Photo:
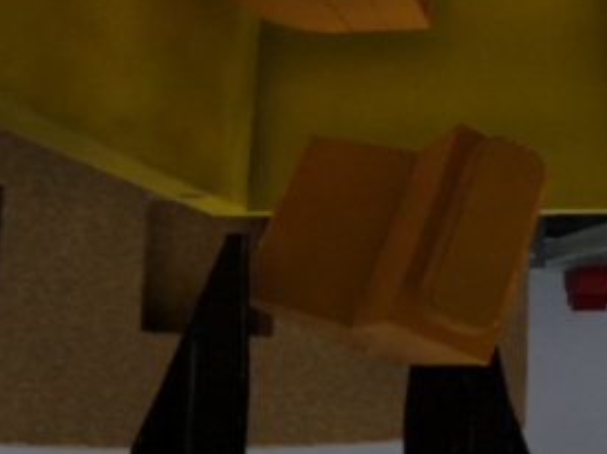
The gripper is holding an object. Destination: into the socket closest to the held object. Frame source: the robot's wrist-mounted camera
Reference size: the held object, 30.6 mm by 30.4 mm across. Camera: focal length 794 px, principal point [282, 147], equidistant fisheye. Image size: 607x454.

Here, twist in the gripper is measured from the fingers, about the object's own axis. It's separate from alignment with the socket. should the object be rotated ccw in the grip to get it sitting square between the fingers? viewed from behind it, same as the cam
yes
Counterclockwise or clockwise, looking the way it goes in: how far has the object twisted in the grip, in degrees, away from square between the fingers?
clockwise, 18.3 degrees
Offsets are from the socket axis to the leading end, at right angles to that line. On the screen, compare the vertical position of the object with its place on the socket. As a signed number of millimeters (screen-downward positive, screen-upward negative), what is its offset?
+1 mm
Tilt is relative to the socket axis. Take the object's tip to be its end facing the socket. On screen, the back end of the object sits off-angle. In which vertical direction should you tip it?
Down
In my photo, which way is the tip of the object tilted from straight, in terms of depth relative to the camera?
Away from the camera
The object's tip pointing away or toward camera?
away
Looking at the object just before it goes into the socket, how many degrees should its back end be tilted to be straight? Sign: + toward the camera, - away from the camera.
-12.9°
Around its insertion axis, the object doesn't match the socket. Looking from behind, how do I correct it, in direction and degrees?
Counter-clockwise by 22.1°
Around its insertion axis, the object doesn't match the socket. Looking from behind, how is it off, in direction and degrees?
Clockwise by 22.1°
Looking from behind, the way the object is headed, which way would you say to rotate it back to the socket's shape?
Counterclockwise.
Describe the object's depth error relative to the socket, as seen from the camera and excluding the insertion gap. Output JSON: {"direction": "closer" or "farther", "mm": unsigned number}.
{"direction": "farther", "mm": 3}
